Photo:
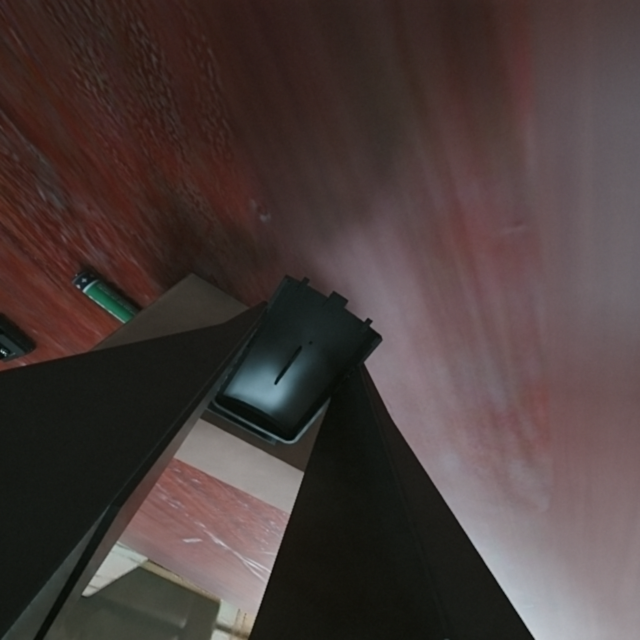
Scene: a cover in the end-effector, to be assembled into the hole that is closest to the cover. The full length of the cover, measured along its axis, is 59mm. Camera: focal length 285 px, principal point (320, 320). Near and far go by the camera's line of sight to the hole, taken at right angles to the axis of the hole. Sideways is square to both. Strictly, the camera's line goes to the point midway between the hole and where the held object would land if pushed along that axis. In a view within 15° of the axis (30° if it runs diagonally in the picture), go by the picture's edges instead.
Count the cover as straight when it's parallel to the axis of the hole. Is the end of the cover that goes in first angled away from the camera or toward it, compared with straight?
toward

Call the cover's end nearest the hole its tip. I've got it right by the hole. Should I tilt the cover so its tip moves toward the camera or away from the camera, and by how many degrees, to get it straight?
Tip away from the camera, 14.1°

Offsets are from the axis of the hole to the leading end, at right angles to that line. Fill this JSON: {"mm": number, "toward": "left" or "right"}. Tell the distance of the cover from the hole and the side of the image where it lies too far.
{"mm": 9.1, "toward": "right"}
